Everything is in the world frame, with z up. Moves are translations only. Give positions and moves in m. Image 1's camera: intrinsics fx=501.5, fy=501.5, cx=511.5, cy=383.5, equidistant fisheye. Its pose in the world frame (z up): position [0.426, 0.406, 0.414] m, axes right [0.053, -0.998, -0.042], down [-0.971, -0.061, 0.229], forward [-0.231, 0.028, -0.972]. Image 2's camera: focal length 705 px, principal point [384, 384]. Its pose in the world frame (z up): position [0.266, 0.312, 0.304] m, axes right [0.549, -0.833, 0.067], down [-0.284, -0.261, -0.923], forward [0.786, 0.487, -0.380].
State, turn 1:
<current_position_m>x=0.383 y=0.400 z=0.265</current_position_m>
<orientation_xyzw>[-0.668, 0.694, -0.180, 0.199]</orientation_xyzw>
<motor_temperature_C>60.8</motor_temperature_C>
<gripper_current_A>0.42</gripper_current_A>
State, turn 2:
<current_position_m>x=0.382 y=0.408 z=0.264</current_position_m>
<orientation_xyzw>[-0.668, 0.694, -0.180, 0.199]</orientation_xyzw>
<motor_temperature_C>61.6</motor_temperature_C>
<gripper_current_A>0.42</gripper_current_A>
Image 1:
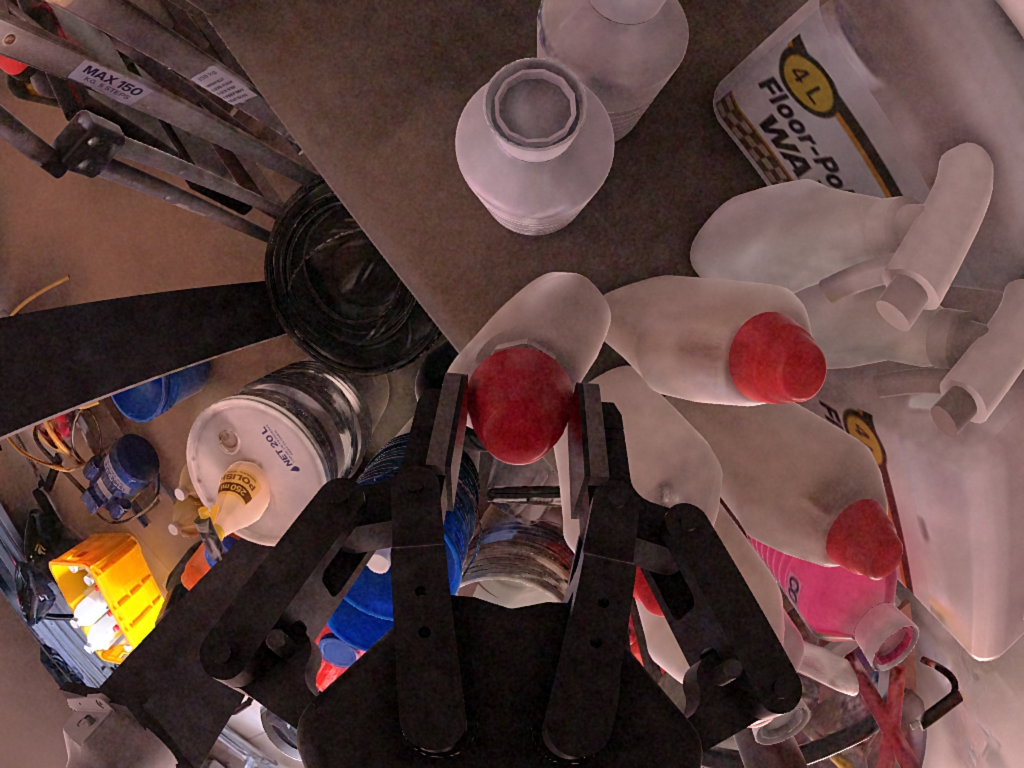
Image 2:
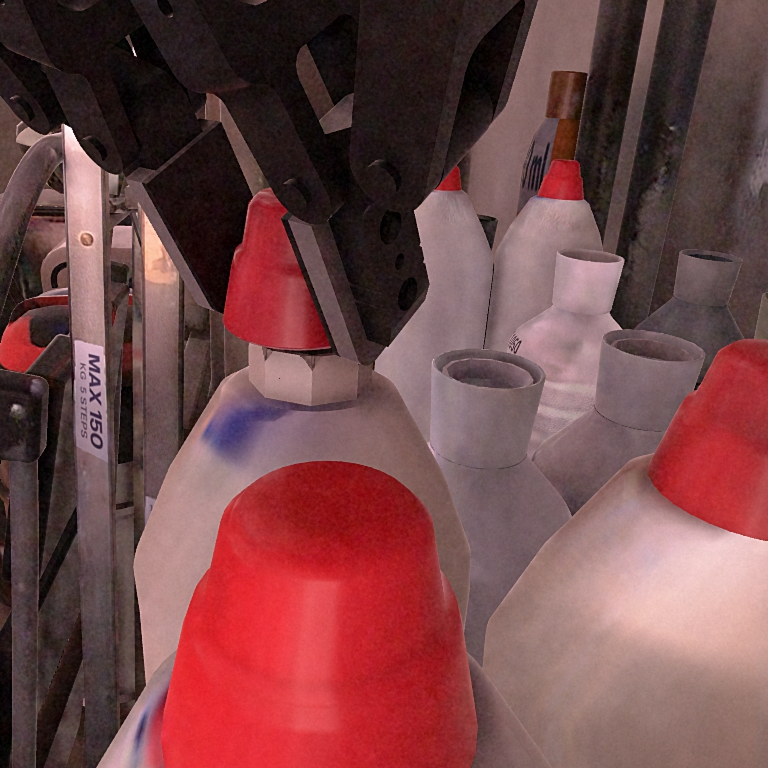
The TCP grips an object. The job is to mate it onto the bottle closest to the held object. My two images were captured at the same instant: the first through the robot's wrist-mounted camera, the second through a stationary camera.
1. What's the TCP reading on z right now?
0.264
